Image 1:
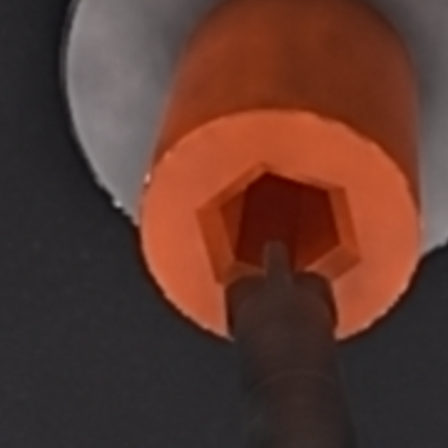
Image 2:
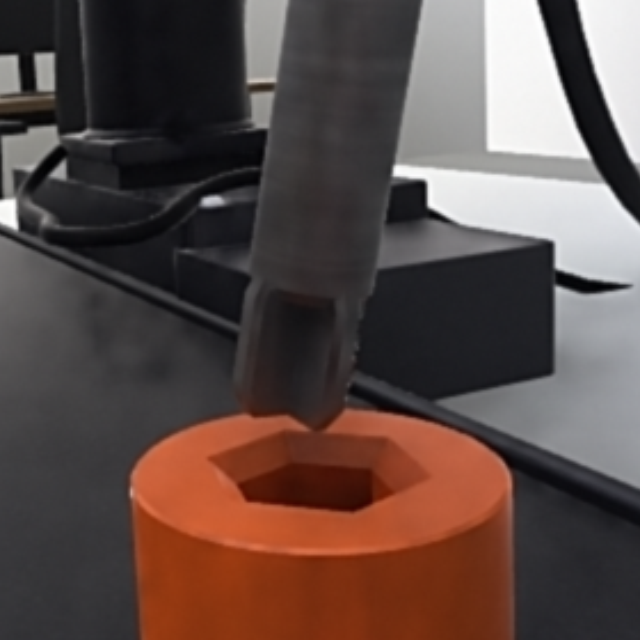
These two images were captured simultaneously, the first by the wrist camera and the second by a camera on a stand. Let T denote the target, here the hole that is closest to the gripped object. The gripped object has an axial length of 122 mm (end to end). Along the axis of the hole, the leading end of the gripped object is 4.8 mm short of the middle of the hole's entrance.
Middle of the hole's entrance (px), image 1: (279, 236)
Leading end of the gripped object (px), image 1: (276, 281)
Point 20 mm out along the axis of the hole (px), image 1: (265, 357)
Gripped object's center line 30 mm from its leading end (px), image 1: (299, 442)
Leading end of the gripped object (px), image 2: (288, 411)
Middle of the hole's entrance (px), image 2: (315, 466)
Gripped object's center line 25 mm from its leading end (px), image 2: (343, 71)
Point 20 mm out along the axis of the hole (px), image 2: (304, 203)
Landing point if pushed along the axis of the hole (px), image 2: (291, 473)
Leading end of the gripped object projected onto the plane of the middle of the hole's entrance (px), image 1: (279, 254)
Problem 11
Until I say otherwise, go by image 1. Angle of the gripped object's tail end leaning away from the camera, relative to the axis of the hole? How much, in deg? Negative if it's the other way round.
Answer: -9
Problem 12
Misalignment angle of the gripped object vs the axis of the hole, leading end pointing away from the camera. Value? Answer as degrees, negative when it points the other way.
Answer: 9
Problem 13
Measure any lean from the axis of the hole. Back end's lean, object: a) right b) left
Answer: a
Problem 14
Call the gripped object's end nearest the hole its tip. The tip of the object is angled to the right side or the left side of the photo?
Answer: It is angled to the left side.
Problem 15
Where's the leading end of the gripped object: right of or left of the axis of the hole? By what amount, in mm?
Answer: Right, 0.3 mm
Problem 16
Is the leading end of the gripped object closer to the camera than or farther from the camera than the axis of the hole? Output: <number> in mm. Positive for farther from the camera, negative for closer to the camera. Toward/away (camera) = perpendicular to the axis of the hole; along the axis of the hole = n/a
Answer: 2.1
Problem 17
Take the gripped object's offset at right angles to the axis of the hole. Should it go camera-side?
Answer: Yes.
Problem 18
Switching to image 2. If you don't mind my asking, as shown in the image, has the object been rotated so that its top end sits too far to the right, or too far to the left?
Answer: Its top end sits 11° too far to the right.
